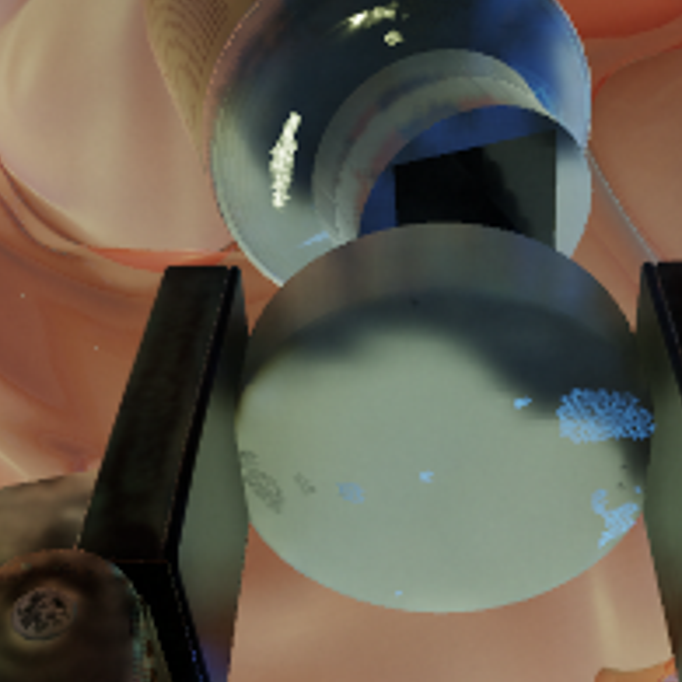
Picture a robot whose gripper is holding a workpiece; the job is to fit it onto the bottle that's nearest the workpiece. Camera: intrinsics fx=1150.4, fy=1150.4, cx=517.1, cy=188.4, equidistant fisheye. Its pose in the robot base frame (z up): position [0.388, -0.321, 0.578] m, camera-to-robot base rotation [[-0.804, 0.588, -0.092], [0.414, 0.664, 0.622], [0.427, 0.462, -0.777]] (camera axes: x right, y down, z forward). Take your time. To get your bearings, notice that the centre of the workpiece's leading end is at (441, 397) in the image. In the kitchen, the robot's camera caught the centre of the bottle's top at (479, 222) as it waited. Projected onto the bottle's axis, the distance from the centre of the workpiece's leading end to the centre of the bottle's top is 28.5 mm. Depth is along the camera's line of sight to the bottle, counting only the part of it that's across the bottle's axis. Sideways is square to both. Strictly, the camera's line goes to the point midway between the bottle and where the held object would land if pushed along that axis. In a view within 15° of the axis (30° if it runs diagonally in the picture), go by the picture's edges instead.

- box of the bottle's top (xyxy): [356, 104, 591, 327]
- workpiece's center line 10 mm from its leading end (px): (444, 465)
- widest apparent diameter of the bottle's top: 255 px
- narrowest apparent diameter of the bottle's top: 197 px
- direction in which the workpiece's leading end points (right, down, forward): [-0.08, -0.47, 0.88]
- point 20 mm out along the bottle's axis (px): (553, 311)
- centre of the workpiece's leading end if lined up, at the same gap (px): (590, 356)
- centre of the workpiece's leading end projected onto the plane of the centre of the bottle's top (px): (350, 250)
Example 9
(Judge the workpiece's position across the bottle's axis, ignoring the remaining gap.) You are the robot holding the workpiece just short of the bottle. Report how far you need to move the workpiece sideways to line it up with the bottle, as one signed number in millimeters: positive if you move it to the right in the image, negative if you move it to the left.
+14.5 mm
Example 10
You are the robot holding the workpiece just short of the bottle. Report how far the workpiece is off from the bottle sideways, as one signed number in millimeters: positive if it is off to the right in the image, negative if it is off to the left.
-14.5 mm
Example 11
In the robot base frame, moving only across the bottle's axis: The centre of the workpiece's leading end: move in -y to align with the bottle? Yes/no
no
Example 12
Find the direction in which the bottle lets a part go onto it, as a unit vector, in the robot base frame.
[0.00, 0.00, -1.00]
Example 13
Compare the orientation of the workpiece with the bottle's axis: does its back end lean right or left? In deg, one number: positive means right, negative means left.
-17.3
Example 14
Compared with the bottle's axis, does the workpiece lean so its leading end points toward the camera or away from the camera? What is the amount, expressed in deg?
away, 12.3°
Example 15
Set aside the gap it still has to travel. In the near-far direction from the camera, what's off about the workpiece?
It's too near the camera.
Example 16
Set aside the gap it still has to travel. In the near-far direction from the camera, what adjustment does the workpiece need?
Move it farther from the camera.
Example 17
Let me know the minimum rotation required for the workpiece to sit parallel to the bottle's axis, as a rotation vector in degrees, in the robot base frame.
[-12, -17, 0]
